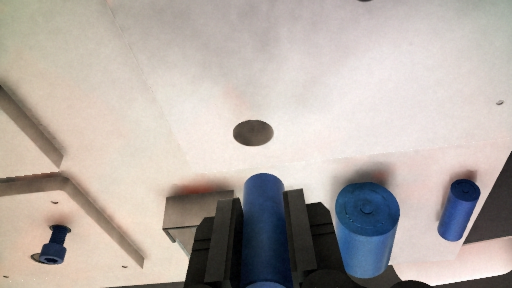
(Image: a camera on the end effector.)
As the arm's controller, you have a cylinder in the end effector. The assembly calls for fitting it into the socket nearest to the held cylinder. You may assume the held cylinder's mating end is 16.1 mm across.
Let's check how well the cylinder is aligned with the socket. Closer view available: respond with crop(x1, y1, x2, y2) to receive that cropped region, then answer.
crop(110, 28, 370, 288)
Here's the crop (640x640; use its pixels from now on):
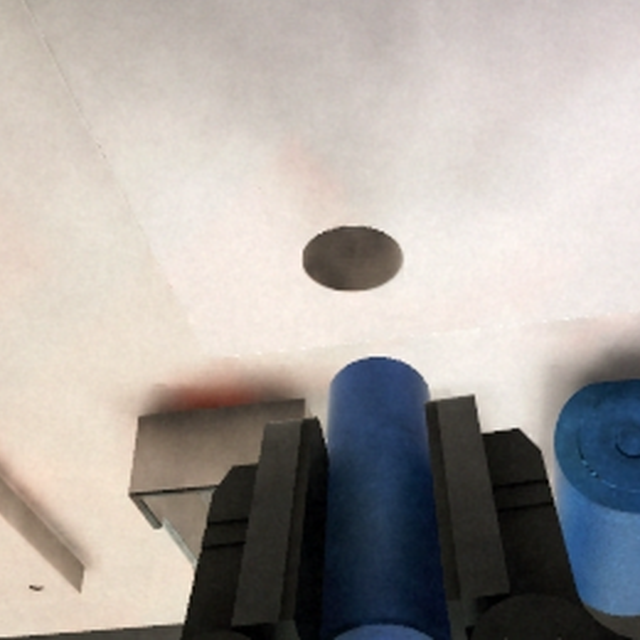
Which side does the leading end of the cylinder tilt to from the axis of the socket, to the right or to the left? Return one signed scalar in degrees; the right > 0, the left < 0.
1
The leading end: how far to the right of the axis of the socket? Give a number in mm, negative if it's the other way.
3.7
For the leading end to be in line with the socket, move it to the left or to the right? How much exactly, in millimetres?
Left, 3.7 mm
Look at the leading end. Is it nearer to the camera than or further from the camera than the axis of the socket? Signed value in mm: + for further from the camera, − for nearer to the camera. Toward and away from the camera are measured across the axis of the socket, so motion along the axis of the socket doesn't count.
5.0
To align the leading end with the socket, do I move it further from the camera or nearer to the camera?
Nearer
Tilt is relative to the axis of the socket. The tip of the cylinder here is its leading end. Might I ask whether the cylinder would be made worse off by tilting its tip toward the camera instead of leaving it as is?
No
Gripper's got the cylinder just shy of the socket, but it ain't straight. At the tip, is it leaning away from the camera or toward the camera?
Away
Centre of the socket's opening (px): (352, 260)
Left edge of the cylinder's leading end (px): (327, 396)
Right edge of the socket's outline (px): (403, 258)
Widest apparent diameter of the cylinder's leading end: 102 px
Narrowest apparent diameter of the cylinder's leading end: 79 px
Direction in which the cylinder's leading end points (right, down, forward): [0.01, -0.54, 0.84]
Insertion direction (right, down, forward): [-0.02, -0.78, 0.62]
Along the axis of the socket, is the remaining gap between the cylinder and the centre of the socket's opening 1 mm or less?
No
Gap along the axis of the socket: 23.4 mm
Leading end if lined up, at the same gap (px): (354, 378)
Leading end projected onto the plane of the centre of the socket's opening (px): (374, 278)
